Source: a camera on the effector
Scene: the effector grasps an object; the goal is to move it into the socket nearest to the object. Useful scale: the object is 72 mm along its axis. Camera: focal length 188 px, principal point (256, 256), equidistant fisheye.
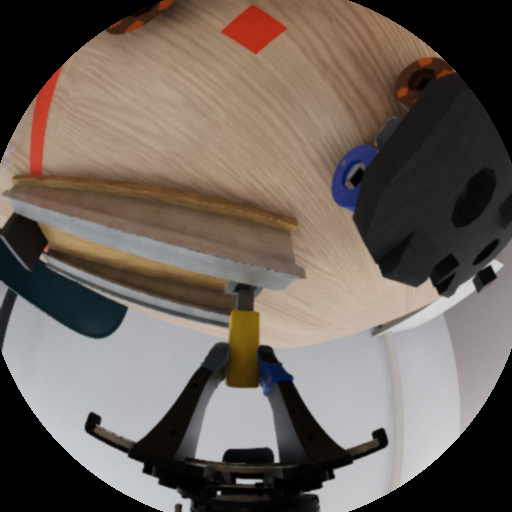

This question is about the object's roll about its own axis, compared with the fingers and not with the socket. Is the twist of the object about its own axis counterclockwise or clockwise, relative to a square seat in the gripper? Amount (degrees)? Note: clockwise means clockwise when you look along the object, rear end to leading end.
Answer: Unclear from this view: somewhere between 10° clockwise and 21° counterclockwise. I'd look again from closer, or from another side.

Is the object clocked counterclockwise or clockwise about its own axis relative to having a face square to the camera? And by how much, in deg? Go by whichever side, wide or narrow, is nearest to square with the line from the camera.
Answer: Can't tell exactly from this view: probably between 35° clockwise and 3° clockwise. A closer look or another angle would help.

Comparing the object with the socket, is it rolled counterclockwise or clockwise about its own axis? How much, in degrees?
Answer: Unclear from this view: somewhere between 2° clockwise and 29° counterclockwise. I'd look again from closer, or from another side.
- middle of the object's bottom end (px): (245, 292)
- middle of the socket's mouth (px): (244, 288)
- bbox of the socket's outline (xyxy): [233, 283, 256, 294]
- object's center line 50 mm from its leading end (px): (242, 356)
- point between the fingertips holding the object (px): (242, 347)
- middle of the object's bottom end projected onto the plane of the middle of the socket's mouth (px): (245, 289)
